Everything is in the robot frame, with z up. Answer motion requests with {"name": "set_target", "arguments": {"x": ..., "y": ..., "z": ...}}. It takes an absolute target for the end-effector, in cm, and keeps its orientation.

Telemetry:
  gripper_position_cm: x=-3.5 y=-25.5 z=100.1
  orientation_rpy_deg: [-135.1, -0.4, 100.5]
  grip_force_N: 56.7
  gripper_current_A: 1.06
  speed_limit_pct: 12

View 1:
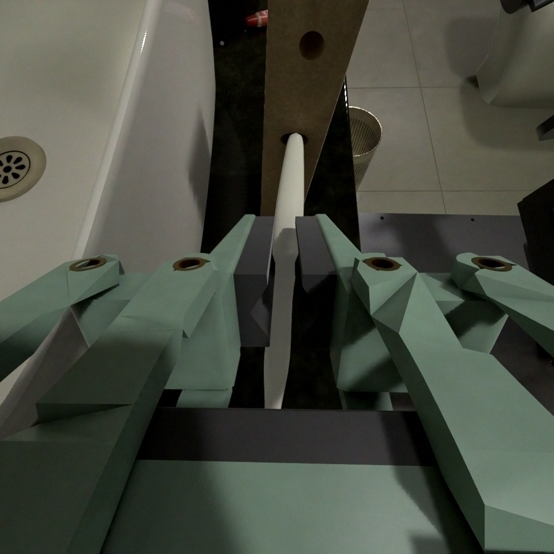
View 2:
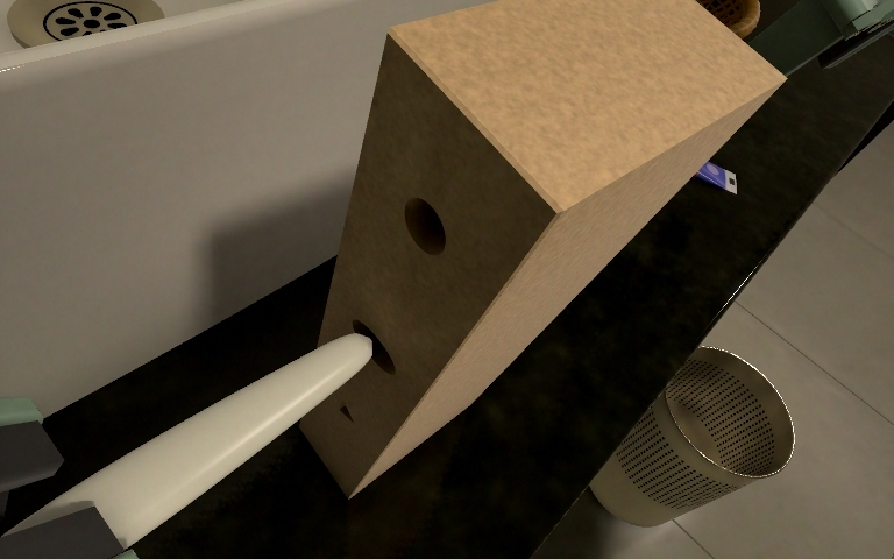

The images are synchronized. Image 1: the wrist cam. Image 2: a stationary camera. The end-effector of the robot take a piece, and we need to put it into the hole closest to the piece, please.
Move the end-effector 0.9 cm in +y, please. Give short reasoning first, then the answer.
Now at x=-3.5 y=-25.5 z=100.1
Move by x=0.0 y=0.9 z=0.0
x: -3.5 + 0.0 = -3.5
y: -25.5 + 0.9 = -24.6
z: 100.1 + 0.0 = 100.1
Answer: {"name": "set_target", "arguments": {"x": -3.5, "y": -24.6, "z": 100.1}}
